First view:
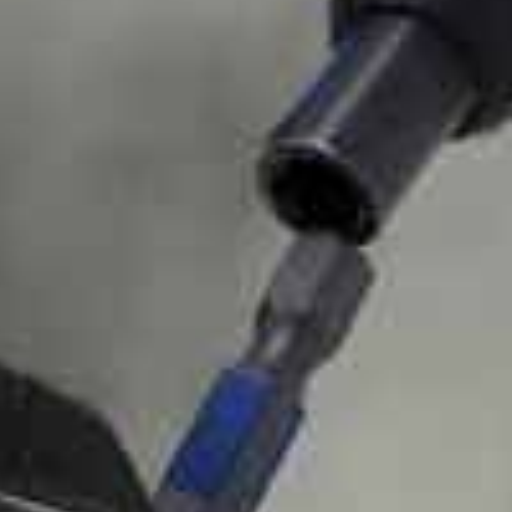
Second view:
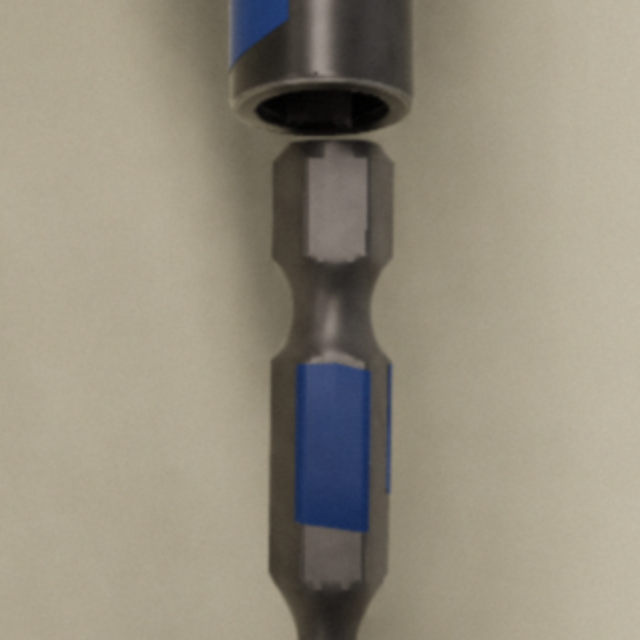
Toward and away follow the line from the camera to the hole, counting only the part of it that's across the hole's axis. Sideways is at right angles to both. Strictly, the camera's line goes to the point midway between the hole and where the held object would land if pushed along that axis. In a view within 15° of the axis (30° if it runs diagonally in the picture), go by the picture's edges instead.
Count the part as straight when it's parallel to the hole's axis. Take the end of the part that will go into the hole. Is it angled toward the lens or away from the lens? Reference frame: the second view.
Toward the lens
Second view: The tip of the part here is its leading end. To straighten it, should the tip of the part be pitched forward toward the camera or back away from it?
The tip should be pitched back away from the camera.
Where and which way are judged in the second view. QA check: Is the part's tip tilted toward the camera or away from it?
The tip is tilted 11° toward the camera.
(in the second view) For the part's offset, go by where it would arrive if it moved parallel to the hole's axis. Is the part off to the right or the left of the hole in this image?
The right
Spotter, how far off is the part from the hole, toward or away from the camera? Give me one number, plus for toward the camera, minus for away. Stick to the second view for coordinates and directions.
-5 mm
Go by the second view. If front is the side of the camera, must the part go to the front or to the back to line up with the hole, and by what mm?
To the front, 5 mm.
